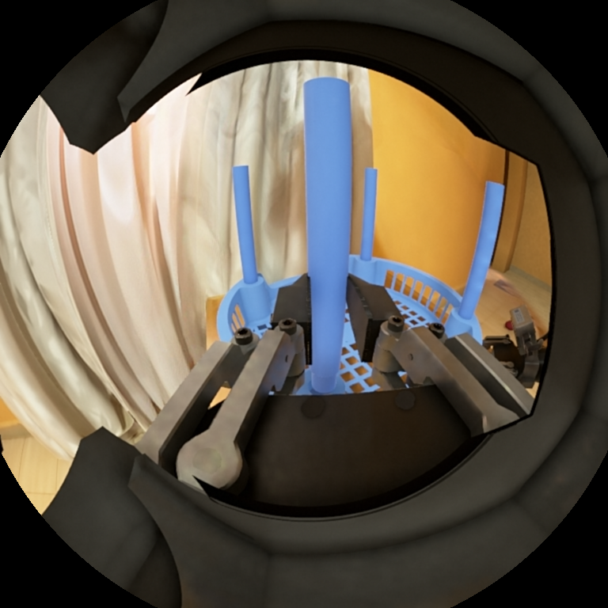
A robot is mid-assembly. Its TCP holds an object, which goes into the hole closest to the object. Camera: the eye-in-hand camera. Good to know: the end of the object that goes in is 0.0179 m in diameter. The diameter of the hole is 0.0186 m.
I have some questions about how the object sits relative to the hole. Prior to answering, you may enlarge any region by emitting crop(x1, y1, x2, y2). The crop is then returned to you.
crop(270, 320, 380, 430)
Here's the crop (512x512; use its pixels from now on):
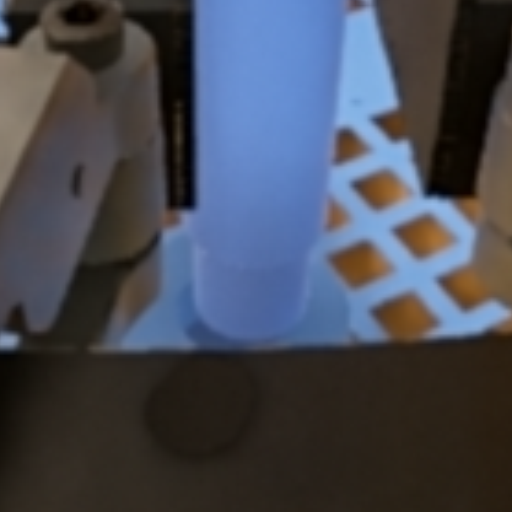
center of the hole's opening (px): [232, 309]
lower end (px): [250, 300]
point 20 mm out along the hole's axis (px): [236, 228]
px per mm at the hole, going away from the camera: 4.6
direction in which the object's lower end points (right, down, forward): [0.03, 0.86, 0.51]
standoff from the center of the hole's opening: 5.0 mm
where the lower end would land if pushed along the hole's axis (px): [249, 319]
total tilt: 1°
